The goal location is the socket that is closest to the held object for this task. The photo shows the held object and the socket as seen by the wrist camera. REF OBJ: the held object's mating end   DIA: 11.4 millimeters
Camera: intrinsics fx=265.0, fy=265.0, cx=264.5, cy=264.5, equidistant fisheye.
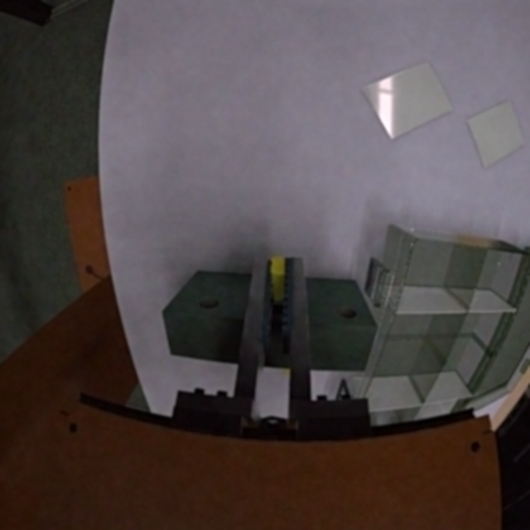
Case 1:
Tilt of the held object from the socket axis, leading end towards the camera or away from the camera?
Away
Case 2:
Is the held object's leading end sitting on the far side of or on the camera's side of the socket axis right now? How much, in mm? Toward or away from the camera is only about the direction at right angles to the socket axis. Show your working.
Leading end at (277, 295), socket at (277, 309)
Gap along the axis ≈ 6.2 mm
Pushed straight in, it lands at (277, 305)
Its miss has a component of 3.5 px away from the camera
Scale that way ≈ 0.89 px/mm
Offset = 3.5 / 0.89 = 3.9 mm
=> 3.9 mm to the far side
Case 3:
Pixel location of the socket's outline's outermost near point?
(276, 314)
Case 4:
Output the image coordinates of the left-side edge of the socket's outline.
(266, 308)
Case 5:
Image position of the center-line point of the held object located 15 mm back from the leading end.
(278, 277)
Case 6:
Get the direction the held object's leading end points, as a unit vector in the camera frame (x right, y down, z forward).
[0.00, 0.71, 0.70]
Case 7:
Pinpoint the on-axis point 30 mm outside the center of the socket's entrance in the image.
(279, 257)
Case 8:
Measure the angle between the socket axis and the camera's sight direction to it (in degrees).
60
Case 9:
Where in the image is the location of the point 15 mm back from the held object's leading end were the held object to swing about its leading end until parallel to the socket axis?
(278, 271)
